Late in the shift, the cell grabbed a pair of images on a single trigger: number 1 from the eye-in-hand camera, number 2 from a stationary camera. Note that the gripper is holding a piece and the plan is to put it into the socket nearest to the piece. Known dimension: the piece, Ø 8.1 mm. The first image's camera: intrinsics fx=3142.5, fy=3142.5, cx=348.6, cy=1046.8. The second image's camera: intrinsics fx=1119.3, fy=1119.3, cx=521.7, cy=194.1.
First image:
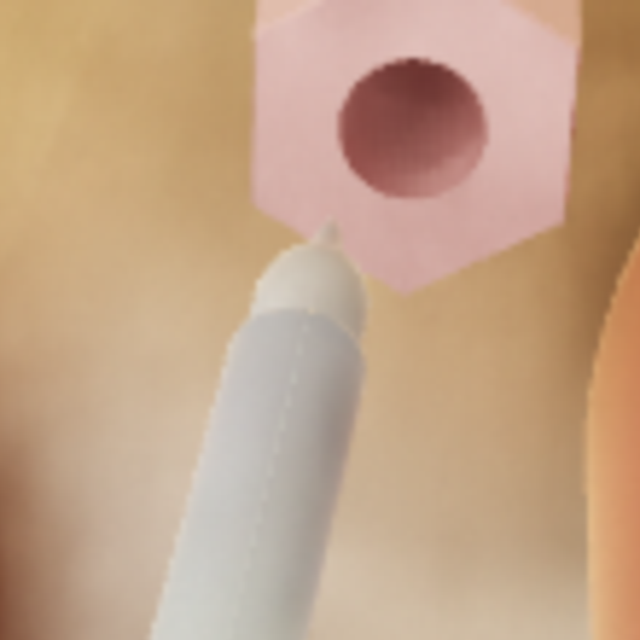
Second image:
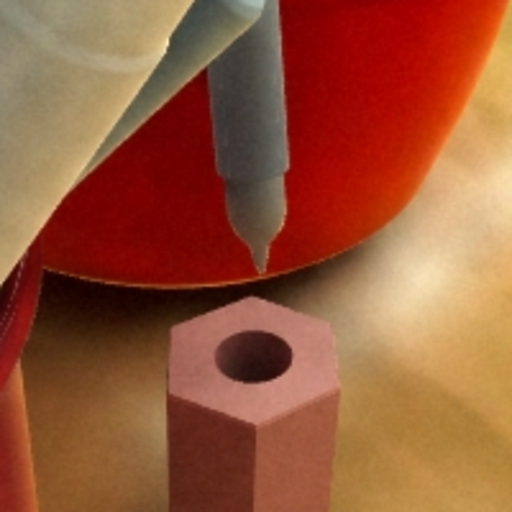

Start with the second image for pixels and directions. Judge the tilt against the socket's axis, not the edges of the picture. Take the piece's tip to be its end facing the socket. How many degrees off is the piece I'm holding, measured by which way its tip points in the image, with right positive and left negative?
6°
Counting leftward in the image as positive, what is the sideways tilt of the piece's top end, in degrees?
6°
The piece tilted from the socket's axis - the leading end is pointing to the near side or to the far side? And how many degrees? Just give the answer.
10 degrees to the near side
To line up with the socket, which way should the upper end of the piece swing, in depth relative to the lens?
Toward the lens
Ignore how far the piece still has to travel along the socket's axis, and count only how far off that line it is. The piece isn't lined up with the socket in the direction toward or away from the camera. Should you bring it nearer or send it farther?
Nearer
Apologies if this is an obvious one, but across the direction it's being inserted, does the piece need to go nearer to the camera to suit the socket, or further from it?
nearer
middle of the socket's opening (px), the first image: (412, 130)
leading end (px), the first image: (333, 219)
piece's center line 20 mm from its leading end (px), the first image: (280, 432)
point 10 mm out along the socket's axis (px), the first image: (409, 204)
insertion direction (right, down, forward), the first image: [0.04, -0.66, 0.75]
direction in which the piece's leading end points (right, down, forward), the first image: [0.14, -0.76, 0.63]
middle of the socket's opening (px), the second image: (253, 356)
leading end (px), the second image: (261, 273)
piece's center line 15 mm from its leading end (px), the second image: (252, 159)
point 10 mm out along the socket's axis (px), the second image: (256, 293)
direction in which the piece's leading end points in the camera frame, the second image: [-0.03, 0.90, 0.43]
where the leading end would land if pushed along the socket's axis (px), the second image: (259, 329)
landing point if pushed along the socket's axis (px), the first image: (339, 152)
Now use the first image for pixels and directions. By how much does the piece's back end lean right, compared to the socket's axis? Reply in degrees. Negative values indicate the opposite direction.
-6
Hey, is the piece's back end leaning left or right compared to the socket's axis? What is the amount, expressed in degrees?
6 degrees left
